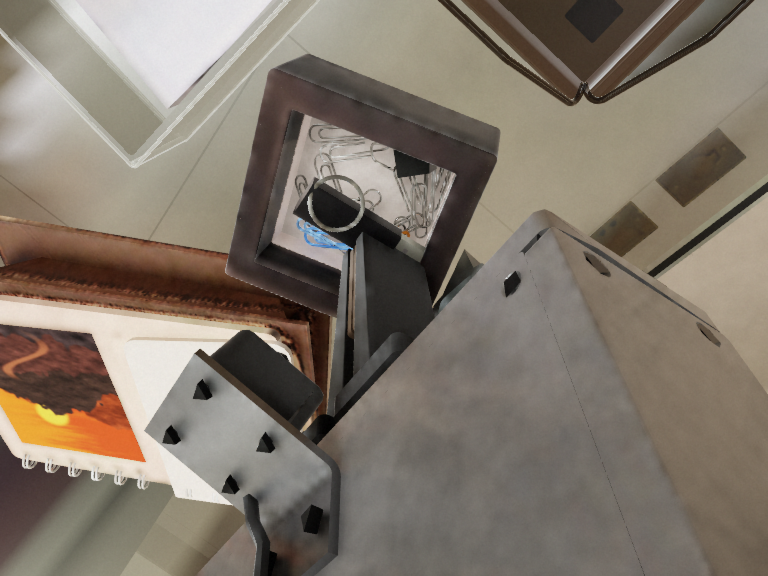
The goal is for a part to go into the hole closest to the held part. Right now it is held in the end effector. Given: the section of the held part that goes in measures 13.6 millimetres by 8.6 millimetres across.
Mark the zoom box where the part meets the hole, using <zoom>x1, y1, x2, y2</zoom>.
<zoom>260, 150, 510, 400</zoom>
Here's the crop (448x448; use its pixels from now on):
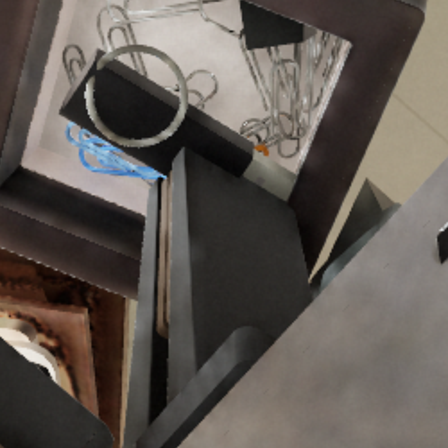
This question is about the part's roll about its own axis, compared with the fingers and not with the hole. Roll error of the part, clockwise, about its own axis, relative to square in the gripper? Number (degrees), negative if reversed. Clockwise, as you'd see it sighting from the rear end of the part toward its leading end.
1
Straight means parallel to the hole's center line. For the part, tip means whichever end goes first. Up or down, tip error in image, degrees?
Up 10°
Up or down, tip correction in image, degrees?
Down 10°
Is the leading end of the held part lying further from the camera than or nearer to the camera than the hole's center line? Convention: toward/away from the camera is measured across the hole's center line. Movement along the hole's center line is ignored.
further
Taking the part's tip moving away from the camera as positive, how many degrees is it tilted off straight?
8°
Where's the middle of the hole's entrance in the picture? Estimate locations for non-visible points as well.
(349, 258)
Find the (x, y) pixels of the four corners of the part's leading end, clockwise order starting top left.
(298, 174), (298, 186), (263, 227), (264, 215)
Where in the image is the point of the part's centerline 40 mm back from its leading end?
(109, 99)
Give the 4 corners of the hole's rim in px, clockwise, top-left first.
(324, 269), (381, 219), (376, 247), (317, 298)
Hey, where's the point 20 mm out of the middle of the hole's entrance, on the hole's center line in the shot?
(275, 194)
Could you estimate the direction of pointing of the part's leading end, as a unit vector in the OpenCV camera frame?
[0.83, 0.47, 0.30]
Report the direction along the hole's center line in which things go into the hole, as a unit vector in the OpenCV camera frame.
[0.75, 0.64, 0.18]
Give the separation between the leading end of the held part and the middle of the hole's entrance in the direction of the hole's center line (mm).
17 mm
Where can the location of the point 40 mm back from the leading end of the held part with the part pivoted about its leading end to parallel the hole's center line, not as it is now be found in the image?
(129, 68)
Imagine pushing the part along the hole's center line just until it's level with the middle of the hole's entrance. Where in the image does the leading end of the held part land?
(343, 256)
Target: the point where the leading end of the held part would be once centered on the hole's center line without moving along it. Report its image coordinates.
(285, 202)
